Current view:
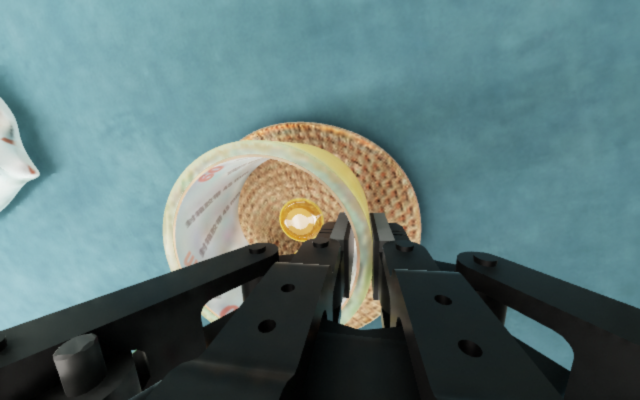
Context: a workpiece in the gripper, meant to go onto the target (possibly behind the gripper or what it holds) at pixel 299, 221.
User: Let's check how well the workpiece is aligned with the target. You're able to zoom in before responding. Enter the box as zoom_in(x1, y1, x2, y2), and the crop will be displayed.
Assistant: zoom_in(230, 110, 440, 320)
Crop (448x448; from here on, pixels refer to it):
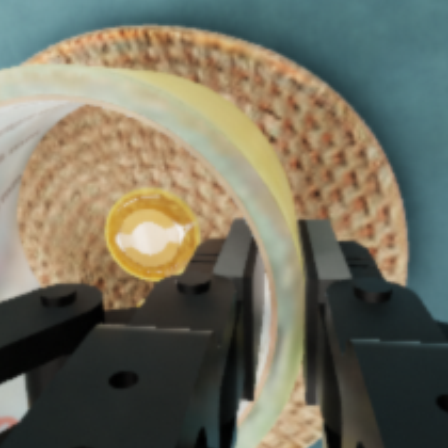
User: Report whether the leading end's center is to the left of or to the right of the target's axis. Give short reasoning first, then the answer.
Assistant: Leading end at (140, 227), target at (149, 238)
Gap along the axis ≈ 6.1 mm
Pushed straight on, it lands at (145, 221)
Its miss has a component of 3.3 px to the left
Scale that way ≈ 3.18 px/mm
Offset = 3.3 / 3.18 = 1.0 mm
=> left
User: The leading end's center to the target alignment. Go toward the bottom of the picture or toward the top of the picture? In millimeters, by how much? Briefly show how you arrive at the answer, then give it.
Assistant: Leading end at (140, 227), target at (149, 238)
Gap along the axis ≈ 6.1 mm
Pushed straight on, it lands at (145, 221)
Its miss has a component of 16.6 px toward the top of the picture
Scale that way ≈ 3.13 px/mm
Offset = 16.6 / 3.13 = 5.3 mm
=> down, 5.3 mm
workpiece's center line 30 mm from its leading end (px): (105, 264)
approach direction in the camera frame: [0.17, -0.22, 0.96]
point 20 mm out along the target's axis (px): (130, 262)
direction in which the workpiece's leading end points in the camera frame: [0.17, -0.22, 0.96]
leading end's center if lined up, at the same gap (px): (143, 245)
